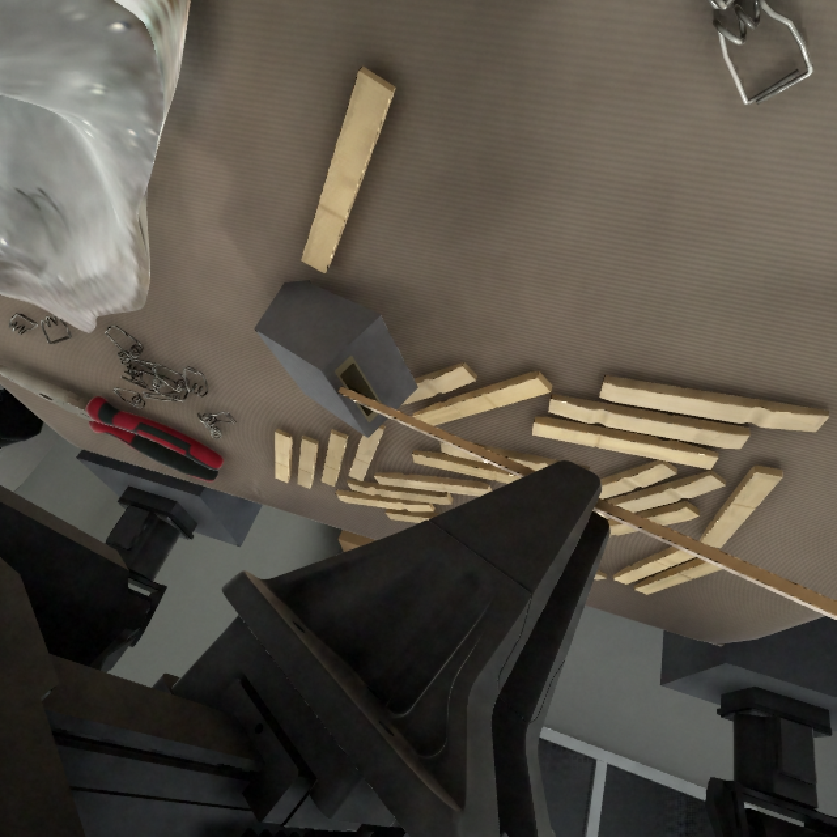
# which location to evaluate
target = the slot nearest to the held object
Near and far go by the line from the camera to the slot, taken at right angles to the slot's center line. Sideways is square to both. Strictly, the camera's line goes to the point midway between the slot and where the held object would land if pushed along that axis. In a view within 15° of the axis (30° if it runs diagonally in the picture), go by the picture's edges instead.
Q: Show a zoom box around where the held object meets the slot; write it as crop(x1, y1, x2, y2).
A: crop(200, 260, 510, 570)
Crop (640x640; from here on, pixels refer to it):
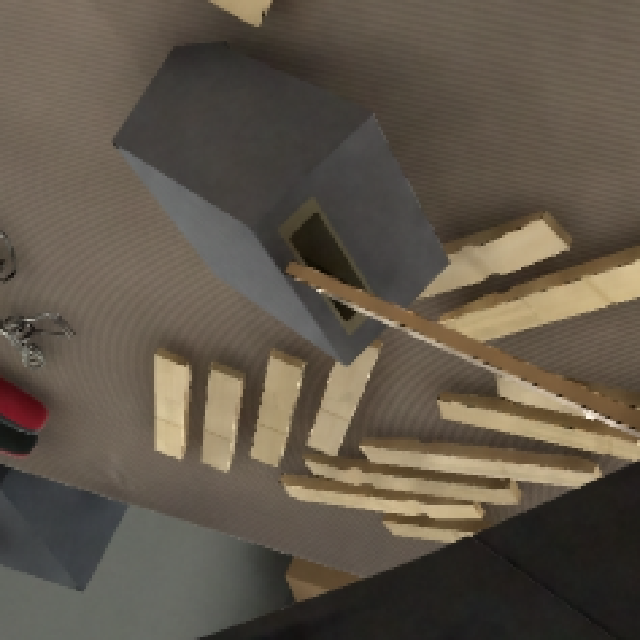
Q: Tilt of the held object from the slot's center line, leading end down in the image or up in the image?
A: down
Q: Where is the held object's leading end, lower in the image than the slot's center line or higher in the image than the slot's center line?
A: lower
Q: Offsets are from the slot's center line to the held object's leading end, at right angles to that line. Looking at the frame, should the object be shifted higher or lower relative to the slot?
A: Higher
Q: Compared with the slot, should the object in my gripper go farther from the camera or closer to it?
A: It should go farther from the camera.
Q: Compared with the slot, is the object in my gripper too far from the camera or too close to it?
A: It's too close to the camera.
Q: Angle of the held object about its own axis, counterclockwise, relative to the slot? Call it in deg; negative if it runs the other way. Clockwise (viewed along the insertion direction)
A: 21
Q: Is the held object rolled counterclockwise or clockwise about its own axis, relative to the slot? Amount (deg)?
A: 21° counterclockwise
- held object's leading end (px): (324, 285)
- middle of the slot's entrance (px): (332, 269)
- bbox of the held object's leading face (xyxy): [283, 259, 361, 309]
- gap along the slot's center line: 3.5 mm
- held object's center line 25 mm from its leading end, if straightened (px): (419, 346)
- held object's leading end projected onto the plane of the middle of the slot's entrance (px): (312, 277)
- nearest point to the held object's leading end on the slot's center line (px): (344, 276)
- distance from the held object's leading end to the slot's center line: 4.2 mm
